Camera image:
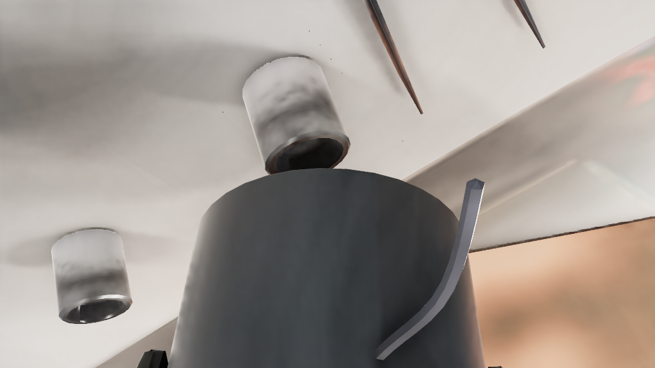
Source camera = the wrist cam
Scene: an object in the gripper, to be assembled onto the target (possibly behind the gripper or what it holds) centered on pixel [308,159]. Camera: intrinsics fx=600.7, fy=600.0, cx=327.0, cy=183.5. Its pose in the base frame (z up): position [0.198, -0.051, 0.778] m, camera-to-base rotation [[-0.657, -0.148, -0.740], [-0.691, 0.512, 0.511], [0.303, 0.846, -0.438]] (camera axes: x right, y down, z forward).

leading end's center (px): (330, 250)
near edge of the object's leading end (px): (311, 167)
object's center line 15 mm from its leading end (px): (328, 321)
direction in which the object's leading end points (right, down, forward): [0.03, -0.79, 0.61]
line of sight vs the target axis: 61°
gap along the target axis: 17 mm
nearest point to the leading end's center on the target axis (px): (335, 235)
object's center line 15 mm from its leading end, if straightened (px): (355, 322)
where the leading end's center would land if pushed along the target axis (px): (305, 177)

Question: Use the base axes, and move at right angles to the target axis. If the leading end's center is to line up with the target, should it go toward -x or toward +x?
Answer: +x

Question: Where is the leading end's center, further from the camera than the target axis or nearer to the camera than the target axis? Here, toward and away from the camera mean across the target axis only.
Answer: further

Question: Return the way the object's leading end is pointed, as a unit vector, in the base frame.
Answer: [-0.35, -0.11, -0.93]

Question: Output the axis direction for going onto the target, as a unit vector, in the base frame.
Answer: [0.00, 0.00, -1.00]

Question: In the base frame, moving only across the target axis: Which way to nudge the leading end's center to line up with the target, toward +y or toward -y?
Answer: -y

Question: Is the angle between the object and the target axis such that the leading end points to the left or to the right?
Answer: right

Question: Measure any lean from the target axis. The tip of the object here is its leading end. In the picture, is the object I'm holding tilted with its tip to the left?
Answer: No

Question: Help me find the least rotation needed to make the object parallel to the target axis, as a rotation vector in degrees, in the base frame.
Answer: [7, -21, 0]

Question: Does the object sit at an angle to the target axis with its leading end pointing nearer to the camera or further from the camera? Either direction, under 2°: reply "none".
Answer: further

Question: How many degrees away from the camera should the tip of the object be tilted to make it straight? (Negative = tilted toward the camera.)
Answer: -13°
